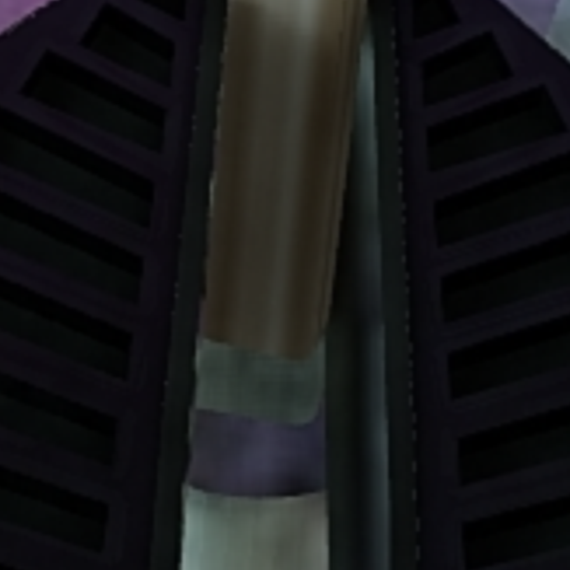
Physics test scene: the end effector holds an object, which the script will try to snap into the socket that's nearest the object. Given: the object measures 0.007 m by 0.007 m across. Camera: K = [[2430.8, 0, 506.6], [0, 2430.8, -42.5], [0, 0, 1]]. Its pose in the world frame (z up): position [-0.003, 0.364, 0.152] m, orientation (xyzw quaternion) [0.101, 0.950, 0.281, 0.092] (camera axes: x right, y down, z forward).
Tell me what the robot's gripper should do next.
Roll the object 5° counterclockwise, as seen from its tail end. Then guide it straight in.

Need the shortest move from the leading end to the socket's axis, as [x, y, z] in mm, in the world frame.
[0.3, -0.1, 0.1]

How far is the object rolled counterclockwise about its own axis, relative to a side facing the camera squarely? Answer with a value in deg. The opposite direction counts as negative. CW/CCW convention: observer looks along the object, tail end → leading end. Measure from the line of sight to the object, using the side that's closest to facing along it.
-12

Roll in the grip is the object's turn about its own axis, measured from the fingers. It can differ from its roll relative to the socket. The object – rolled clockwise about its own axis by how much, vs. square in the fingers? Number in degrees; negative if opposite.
14

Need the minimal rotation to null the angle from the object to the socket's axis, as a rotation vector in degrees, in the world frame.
[0, 0, 0]

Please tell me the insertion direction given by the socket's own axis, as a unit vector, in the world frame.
[0.37, 0.93, 0.00]

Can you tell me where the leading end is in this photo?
(265, 335)

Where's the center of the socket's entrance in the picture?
(255, 365)

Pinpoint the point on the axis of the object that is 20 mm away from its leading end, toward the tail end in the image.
(293, 60)

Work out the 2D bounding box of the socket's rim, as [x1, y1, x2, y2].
[170, 305, 337, 428]

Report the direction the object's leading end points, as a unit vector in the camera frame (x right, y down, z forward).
[-0.13, 0.81, 0.57]

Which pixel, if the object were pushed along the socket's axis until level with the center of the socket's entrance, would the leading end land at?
(262, 364)
